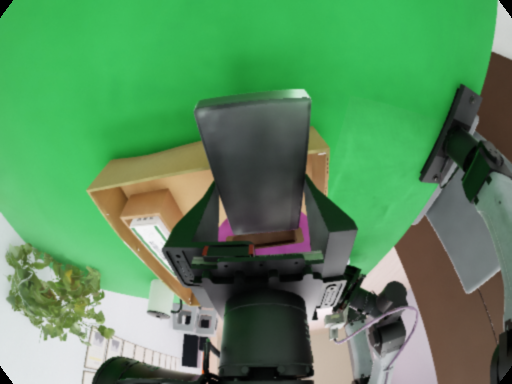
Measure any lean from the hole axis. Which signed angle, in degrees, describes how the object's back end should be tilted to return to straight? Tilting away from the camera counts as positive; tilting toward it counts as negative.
+6.6°

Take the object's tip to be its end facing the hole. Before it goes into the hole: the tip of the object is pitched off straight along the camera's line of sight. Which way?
Away from the lens

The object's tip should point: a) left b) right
b

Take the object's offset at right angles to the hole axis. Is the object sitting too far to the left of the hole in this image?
No

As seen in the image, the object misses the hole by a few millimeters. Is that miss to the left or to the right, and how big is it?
To the right, 4.9 mm

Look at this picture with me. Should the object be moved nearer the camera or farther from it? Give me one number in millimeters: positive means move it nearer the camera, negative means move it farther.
+5.1 mm

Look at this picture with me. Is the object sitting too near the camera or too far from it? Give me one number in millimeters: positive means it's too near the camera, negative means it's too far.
-5.1 mm

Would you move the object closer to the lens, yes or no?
Yes
